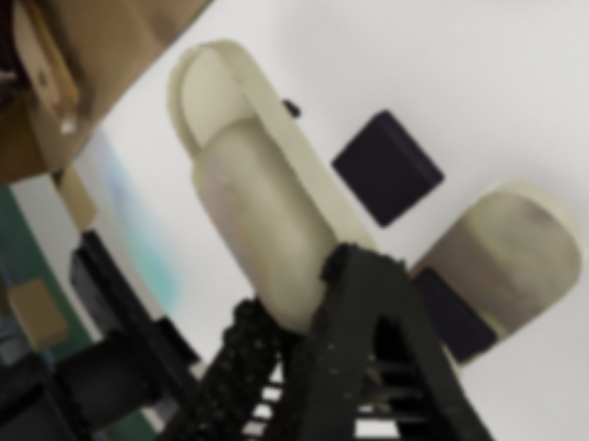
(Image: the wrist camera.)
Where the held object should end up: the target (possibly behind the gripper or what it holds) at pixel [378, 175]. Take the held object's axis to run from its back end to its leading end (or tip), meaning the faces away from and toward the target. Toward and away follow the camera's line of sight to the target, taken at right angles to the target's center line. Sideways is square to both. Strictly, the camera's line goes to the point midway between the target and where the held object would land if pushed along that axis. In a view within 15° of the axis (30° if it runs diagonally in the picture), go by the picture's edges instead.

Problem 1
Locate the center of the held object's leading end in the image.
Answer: (312, 238)

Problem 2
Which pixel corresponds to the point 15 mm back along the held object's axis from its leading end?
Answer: (268, 267)

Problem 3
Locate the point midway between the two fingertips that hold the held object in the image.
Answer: (324, 273)

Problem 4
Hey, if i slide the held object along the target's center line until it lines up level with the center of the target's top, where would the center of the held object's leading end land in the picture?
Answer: (387, 186)

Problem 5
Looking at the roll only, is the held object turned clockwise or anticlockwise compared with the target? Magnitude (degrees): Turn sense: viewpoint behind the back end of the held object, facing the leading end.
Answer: clockwise, 7°

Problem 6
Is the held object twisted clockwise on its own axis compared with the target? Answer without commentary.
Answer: yes

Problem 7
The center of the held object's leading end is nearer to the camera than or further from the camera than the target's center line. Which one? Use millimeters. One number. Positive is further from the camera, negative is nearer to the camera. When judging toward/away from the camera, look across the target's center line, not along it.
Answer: -0.3

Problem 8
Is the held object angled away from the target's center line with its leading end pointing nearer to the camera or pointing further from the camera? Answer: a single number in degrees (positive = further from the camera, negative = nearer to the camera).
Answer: 0
